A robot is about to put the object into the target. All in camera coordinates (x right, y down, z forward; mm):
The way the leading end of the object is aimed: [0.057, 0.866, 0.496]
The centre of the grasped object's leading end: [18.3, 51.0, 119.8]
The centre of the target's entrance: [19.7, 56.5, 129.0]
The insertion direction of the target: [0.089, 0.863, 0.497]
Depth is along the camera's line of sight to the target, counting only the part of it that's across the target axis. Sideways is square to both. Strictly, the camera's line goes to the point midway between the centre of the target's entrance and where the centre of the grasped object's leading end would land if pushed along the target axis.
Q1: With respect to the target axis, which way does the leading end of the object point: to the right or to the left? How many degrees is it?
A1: left, 2°
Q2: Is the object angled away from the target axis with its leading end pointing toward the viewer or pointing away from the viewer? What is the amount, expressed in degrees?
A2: 0°
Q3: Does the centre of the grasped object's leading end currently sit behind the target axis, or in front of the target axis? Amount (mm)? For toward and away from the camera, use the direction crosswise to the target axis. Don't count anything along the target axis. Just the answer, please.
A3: in front, 5.3 mm
